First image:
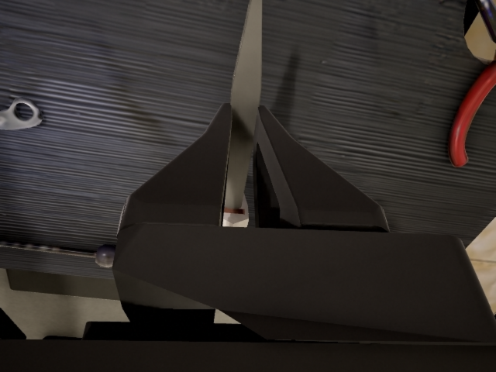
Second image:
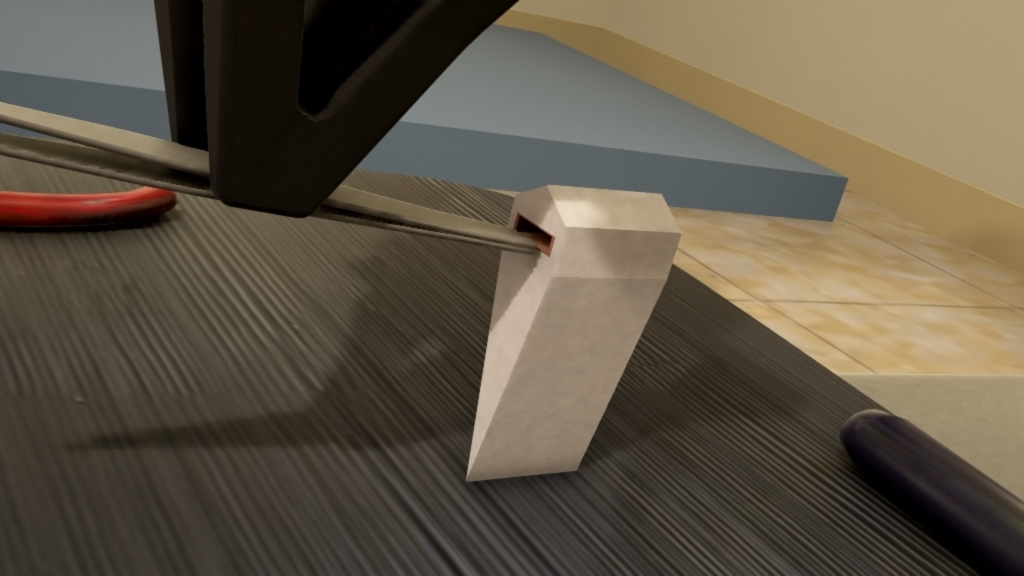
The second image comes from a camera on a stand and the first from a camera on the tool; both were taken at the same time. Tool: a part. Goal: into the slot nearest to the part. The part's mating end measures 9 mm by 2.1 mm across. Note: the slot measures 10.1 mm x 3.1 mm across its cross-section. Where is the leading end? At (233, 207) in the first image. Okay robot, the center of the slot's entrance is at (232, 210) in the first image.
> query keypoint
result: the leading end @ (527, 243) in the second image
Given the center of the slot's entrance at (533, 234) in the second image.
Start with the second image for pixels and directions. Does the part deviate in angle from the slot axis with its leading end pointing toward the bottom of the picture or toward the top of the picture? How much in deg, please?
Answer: 6.9° down
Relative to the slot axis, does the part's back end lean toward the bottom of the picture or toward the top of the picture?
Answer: Up
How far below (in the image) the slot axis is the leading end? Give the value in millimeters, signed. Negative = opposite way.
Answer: 1.6
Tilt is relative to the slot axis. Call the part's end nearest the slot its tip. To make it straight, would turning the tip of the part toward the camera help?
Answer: Yes
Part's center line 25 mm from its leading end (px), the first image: (236, 173)
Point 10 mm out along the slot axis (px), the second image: (485, 231)
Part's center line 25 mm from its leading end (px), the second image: (415, 218)
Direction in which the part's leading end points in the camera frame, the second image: [0.71, 0.12, 0.69]
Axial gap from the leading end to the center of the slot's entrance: 0.6 mm
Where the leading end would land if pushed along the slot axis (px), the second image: (530, 243)
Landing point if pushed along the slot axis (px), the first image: (232, 208)
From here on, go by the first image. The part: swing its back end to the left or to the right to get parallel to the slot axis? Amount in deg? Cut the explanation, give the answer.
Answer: 3.4° right
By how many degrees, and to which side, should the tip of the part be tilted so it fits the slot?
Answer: 3.4° to the left
